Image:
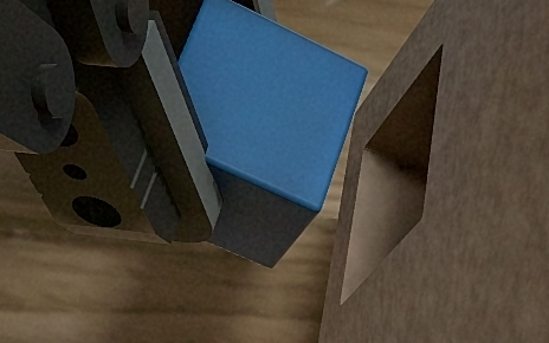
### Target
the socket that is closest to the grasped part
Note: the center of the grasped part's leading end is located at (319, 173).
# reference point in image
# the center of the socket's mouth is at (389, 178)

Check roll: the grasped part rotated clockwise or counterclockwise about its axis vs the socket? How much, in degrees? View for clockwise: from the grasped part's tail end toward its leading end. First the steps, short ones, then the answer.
Across its leading end, its midline runs from (295, 243) to (342, 106)
Matched to the socket, that would run from (298, 240) to (339, 111)
So it's rolled about 6° clockwise
So: clockwise, 6°
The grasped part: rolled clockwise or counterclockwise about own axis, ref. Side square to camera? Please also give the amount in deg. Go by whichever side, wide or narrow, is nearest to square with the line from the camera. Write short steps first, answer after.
Across its leading end, its midline runs from (295, 243) to (342, 106)
Square to the camera, that would run from (286, 248) to (353, 96)
So it's rolled about 29° counterclockwise
So: counterclockwise, 29°
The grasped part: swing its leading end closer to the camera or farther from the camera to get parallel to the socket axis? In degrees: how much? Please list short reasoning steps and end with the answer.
Leading end at (319, 173)
10 mm back along its center line: (258, 145)
If it were straight, that would be at (257, 151)
The difference has a component of 0.8 px farther from the camera
At about 1.08 px/mm, that's 0.8 / 1.08 = 0.7 mm
Its tail end leans asin(0.7 / 10) = 4° that way, so its leading end points closer to the camera
So: farther, 4°
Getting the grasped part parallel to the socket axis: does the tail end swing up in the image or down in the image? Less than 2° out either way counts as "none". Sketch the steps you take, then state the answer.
Leading end at (319, 173)
10 mm back along its center line: (258, 145)
If it were straight, that would be at (257, 151)
The difference has a component of 6.1 px up in the image
At about 6.71 px/mm, that's 6.1 / 6.71 = 0.9 mm
Its tail end leans asin(0.9 / 10) = 5° that way, so its leading end points down in the image
So: down
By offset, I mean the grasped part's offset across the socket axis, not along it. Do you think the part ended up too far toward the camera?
No
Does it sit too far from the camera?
Yes.
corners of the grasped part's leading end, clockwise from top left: (370, 67), (321, 212), (272, 271), (318, 141)
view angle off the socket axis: 74°
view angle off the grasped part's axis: 82°
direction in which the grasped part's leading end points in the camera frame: [0.88, 0.37, 0.30]
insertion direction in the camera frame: [0.89, 0.27, 0.37]
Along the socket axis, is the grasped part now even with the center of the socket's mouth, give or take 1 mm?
no
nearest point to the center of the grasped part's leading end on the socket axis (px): (342, 162)
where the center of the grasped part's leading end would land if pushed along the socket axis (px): (363, 188)
